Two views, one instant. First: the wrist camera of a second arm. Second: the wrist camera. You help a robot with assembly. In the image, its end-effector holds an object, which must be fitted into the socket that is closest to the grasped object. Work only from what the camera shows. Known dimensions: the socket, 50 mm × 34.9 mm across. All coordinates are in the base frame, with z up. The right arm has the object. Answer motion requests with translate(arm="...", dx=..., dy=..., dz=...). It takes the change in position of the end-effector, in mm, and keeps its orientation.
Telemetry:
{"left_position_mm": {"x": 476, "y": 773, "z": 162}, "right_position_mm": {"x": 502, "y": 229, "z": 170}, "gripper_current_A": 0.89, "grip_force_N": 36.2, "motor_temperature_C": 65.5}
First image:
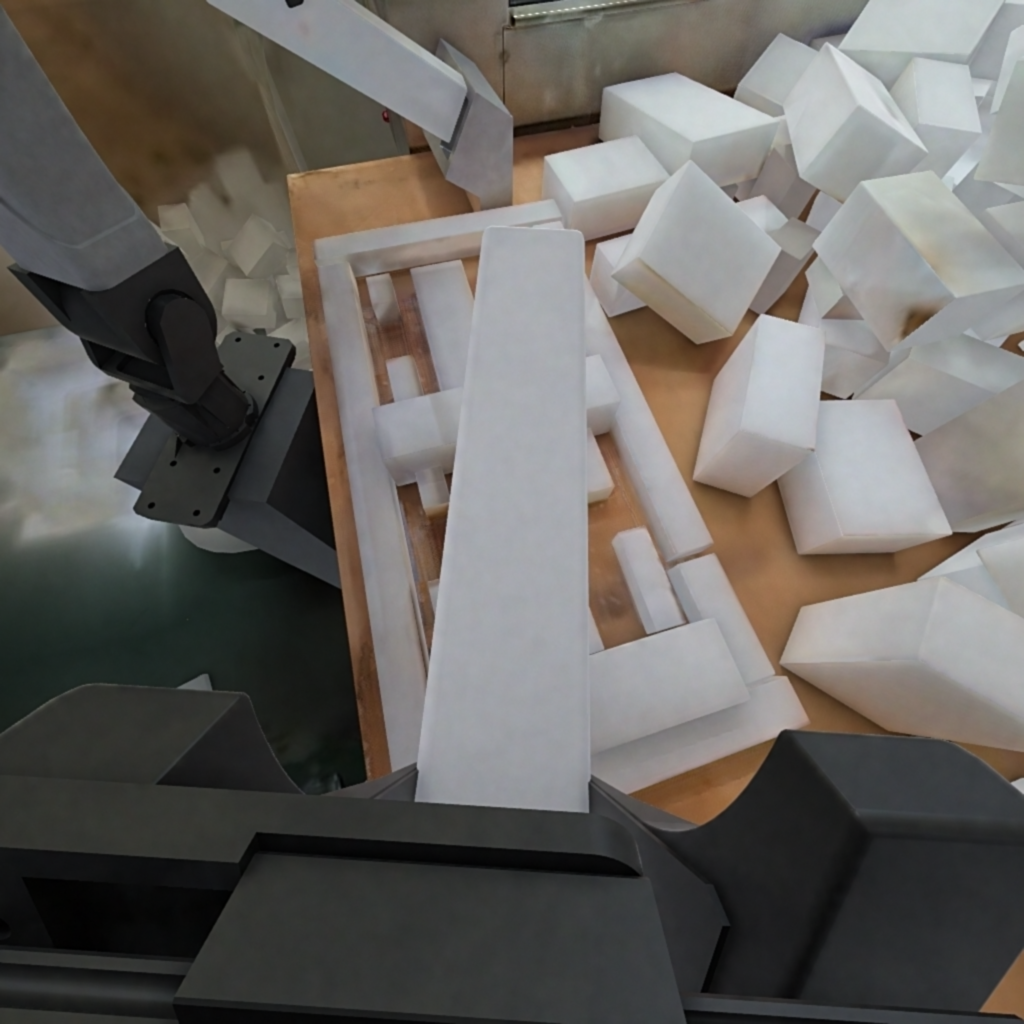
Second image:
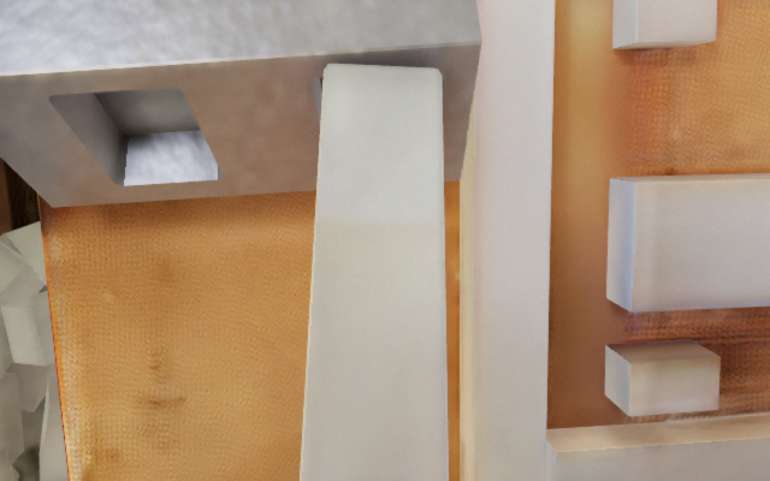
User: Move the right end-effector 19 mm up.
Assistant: translate(arm="right", dx=0, dy=0, dz=19)
